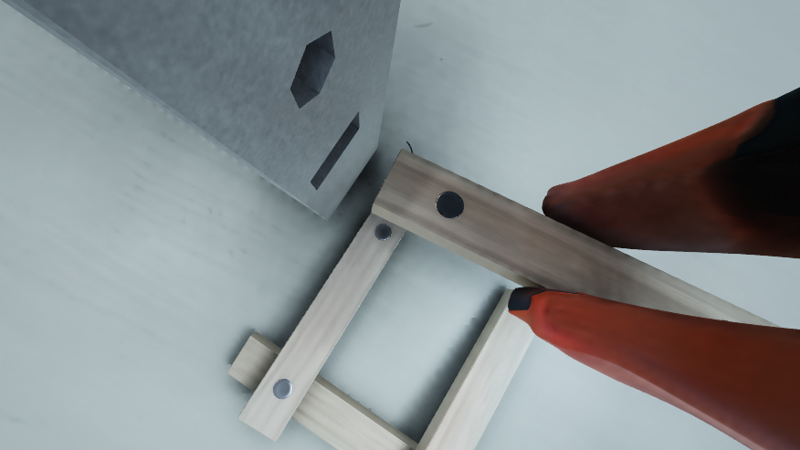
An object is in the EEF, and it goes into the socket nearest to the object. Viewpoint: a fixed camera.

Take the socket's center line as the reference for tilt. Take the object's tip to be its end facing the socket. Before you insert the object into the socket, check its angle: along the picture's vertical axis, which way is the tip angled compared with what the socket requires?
Down

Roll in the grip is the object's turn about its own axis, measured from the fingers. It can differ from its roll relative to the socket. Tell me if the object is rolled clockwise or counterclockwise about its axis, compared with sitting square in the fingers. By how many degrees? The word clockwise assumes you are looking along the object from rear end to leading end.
2° clockwise

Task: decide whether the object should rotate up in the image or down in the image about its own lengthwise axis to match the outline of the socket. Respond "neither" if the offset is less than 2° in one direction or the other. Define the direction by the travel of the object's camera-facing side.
Down

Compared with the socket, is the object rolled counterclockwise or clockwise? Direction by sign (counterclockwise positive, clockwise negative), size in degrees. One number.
-11

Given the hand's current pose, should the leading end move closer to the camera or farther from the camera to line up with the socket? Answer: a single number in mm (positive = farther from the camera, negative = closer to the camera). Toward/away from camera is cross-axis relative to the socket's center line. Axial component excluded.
-2.7

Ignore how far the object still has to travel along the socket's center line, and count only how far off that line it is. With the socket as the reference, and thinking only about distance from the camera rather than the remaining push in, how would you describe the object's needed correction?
Closer to the camera

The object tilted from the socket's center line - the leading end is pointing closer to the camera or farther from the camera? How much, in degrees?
1° farther
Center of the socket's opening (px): [336, 153]
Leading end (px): [385, 180]
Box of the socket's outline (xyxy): [309, 110, 359, 190]
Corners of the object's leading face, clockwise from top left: [401, 147], [397, 160], [370, 212], [372, 203]
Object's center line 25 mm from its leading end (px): [469, 220]
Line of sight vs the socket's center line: 76°

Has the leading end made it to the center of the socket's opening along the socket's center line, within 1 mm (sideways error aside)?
No
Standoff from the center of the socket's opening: 14.9 mm
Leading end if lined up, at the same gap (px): [382, 183]
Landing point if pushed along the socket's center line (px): [340, 150]
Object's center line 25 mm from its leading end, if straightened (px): [461, 231]
